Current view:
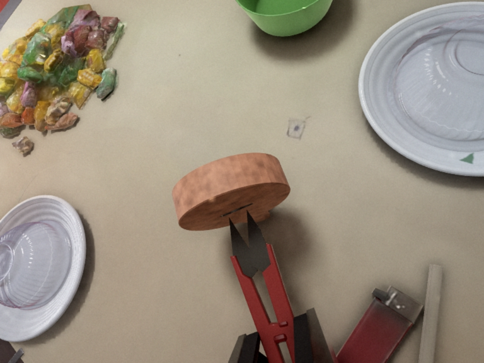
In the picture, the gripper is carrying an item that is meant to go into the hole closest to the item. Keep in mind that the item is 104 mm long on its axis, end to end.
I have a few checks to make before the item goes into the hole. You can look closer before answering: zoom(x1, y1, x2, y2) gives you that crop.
zoom(160, 180, 320, 340)
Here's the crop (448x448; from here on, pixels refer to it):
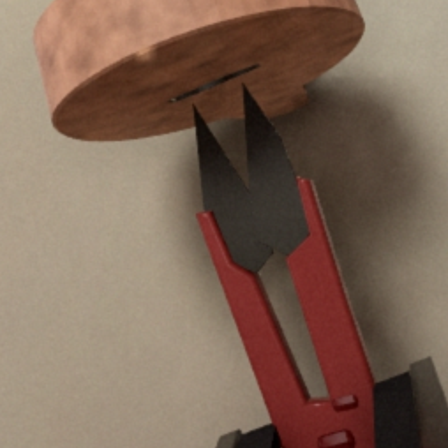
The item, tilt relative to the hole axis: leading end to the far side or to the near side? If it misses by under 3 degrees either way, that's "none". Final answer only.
none
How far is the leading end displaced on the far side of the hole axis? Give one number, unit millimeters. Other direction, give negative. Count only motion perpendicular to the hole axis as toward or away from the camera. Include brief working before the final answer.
Leading end at [217, 93], hole at [213, 83]
Gap along the axis ≈ 1.5 mm
Pushed straight in, it lands at [215, 86]
Its miss has a component of 3.3 px to the far side
Scale that way ≈ 1.26 px/mm
Offset = 3.3 / 1.26 = 2.6 mm
So: 2.6
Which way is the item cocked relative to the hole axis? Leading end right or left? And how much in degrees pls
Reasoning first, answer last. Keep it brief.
Leading end at [217, 93]
50 mm back along its center line: [299, 333]
If it were straight, that would be at [295, 334]
The difference has a component of 3.9 px right
At about 5.22 px/mm, that's 3.9 / 5.22 = 0.7 mm
Its back end leans asin(0.7 / 50) = 1° that way, so its leading end points left
So: left, 1 degree
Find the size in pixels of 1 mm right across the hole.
4.7
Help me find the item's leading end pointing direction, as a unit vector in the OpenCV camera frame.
[-0.32, -0.88, 0.34]
